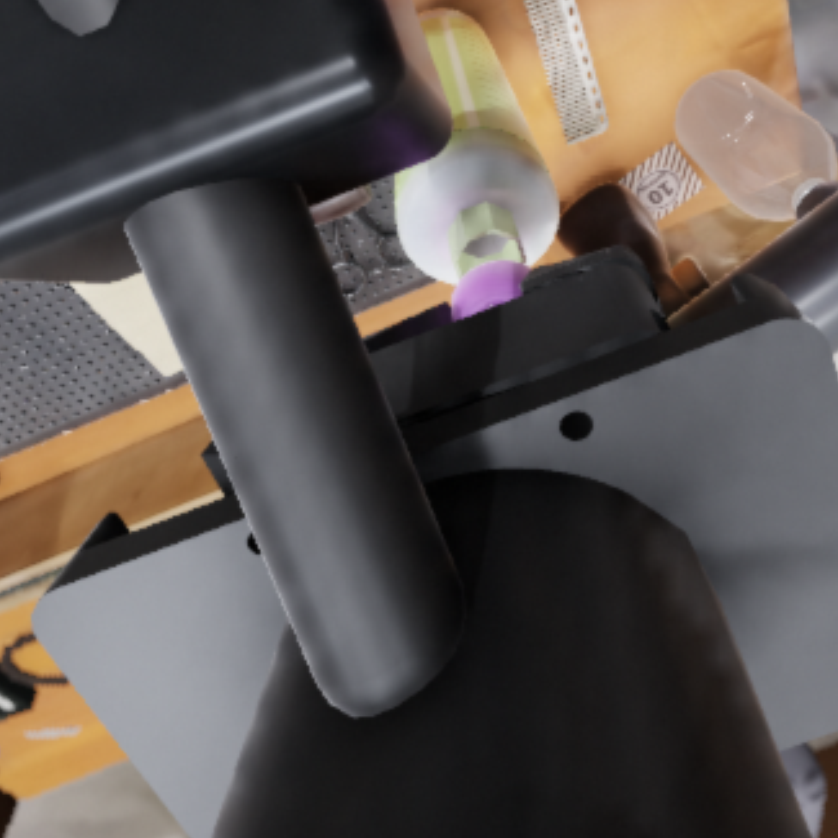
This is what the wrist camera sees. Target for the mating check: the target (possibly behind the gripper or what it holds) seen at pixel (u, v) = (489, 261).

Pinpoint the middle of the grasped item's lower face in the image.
x=498, y=296

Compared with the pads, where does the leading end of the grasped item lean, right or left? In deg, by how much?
Hard to tell from this view: somewhere between 54 deg left and 22 deg right. A closer look or another angle would help.

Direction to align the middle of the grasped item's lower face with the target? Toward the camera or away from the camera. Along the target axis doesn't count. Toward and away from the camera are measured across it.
toward

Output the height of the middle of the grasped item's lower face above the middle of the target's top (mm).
5.8 mm
